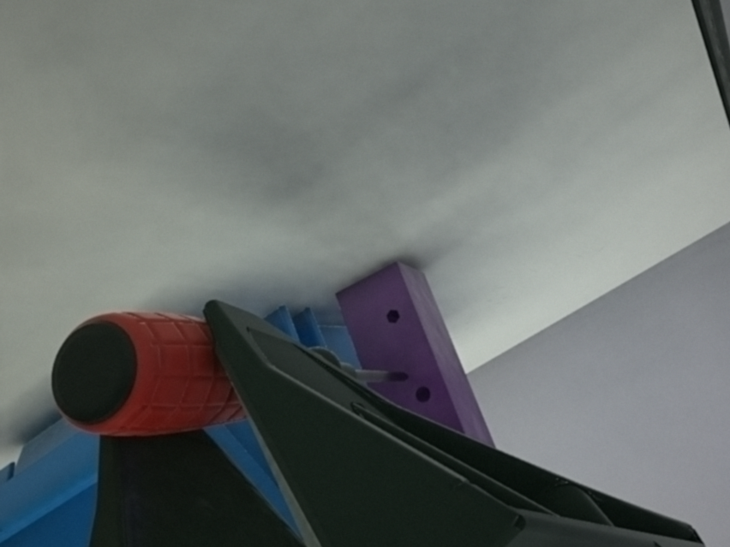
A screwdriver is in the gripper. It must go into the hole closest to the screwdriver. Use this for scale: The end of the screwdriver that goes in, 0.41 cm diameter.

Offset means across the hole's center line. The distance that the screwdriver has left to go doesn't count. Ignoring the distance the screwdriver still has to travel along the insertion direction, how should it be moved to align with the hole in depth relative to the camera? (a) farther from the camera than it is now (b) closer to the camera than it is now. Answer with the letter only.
b

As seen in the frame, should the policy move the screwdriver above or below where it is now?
Below

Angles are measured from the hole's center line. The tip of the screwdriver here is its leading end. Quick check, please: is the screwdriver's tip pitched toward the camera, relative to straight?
No
